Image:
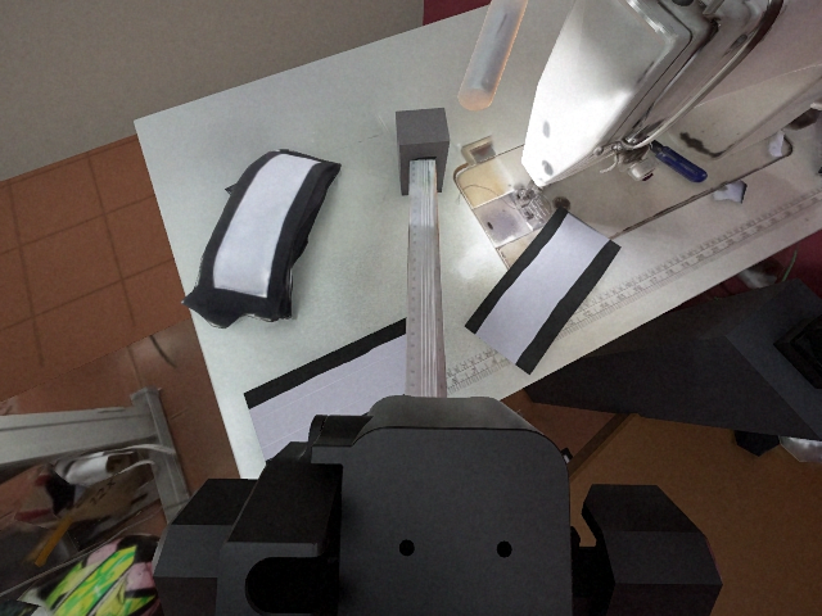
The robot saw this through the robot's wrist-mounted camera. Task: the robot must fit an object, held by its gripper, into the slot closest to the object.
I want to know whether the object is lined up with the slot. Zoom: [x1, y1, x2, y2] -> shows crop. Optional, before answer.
[350, 120, 480, 250]
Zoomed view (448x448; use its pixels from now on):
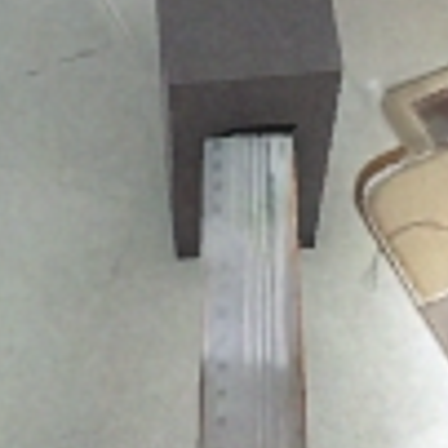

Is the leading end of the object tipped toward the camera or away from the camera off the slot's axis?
away

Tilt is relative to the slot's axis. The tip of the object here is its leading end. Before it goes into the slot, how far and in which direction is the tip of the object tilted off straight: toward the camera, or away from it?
14° away from the camera

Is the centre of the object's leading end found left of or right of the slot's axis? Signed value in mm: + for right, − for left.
0

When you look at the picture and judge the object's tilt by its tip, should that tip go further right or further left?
The tip should go further left.

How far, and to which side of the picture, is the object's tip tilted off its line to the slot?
5° to the right

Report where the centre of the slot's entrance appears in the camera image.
(248, 131)

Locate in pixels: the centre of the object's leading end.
(248, 138)

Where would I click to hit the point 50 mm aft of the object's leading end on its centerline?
(249, 243)

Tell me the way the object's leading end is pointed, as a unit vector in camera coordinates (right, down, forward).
[0.01, -0.88, 0.47]

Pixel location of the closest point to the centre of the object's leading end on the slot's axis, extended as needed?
(248, 137)

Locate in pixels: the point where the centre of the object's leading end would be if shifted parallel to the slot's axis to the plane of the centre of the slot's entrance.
(247, 132)

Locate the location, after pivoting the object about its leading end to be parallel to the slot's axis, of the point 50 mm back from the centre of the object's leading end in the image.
(266, 269)
